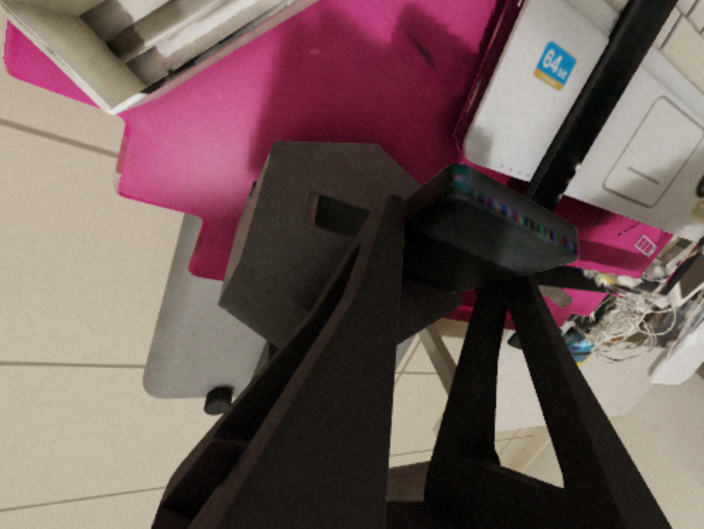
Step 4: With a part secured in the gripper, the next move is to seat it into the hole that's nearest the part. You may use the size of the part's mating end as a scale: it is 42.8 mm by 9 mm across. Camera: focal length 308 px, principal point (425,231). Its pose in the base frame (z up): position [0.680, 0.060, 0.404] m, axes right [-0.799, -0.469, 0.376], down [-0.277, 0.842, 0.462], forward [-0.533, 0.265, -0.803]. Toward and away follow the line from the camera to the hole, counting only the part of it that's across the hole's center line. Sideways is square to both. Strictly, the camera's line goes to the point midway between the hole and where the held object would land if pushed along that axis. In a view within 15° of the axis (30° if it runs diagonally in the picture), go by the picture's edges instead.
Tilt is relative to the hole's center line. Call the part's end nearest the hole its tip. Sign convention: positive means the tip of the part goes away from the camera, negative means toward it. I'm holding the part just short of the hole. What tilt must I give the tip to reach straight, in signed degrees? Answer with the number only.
-10

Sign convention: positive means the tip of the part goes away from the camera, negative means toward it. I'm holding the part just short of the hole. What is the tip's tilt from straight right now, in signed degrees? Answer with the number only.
10

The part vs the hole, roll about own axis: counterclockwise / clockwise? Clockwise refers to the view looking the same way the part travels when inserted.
clockwise

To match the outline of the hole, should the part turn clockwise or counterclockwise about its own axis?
counterclockwise

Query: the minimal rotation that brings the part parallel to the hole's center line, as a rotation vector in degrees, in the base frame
[10, -2, -4]

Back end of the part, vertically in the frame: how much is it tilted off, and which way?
4°, down

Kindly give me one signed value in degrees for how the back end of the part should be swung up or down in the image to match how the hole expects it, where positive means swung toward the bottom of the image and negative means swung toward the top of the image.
-4°

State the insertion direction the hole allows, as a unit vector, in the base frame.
[0.00, 0.84, -0.54]

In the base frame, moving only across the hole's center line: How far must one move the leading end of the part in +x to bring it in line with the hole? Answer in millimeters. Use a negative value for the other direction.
+11

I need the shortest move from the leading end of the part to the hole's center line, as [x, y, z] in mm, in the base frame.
[11.0, -9.0, -14.1]

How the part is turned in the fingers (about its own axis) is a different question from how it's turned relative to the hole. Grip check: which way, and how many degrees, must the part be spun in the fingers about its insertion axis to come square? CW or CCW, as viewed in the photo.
CW 2°
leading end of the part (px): (409,268)
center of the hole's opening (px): (376,228)
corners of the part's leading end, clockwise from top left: (360,239), (454,272), (452,294), (354,263)
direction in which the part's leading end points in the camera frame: [-0.54, 0.32, 0.78]
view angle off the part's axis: 33 degrees
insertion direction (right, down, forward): [-0.60, 0.46, 0.65]
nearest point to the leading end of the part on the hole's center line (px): (383,221)
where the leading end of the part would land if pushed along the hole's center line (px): (401,273)
